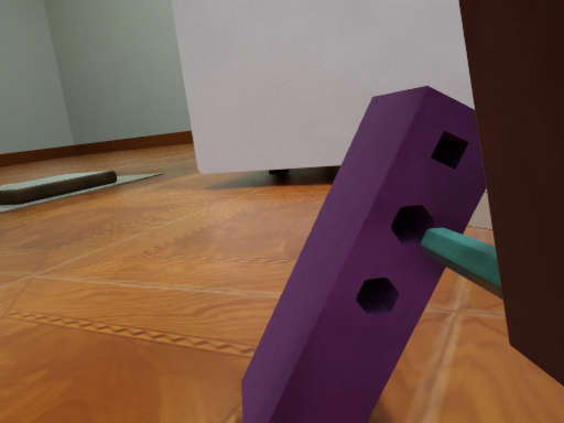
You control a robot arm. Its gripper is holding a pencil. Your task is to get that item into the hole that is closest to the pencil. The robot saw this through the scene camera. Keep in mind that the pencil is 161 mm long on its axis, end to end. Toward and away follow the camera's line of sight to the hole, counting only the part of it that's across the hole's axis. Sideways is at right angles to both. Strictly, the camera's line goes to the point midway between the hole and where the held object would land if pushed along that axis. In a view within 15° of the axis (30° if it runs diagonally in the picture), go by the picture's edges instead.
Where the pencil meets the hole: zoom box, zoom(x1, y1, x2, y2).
zoom(340, 160, 500, 320)
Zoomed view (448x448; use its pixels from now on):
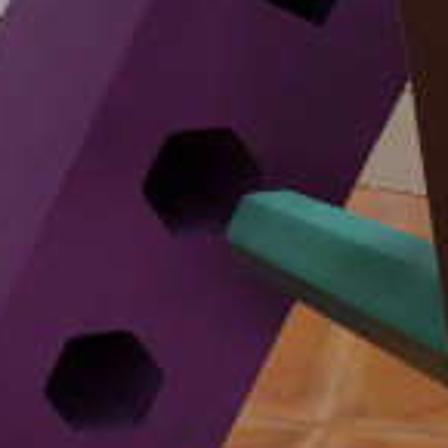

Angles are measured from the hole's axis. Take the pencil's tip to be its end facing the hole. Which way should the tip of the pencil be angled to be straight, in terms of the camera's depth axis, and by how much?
Toward the camera, 7°

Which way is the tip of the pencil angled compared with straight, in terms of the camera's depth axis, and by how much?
Away from the camera, 7°

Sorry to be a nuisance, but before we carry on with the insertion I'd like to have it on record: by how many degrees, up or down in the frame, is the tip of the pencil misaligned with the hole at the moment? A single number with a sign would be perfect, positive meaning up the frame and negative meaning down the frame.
-2°

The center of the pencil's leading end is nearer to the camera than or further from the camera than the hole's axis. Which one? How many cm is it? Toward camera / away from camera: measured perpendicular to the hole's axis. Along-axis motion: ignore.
Further, 0.28 cm

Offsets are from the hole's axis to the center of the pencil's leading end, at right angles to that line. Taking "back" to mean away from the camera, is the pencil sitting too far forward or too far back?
too far back

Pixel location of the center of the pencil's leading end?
(268, 231)

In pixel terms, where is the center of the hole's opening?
(203, 183)

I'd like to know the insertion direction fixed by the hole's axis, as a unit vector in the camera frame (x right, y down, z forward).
[-0.11, -0.19, 0.98]

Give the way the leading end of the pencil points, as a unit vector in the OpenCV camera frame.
[-0.01, -0.10, 1.00]

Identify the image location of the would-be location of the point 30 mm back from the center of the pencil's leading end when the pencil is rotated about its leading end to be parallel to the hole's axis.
(445, 333)
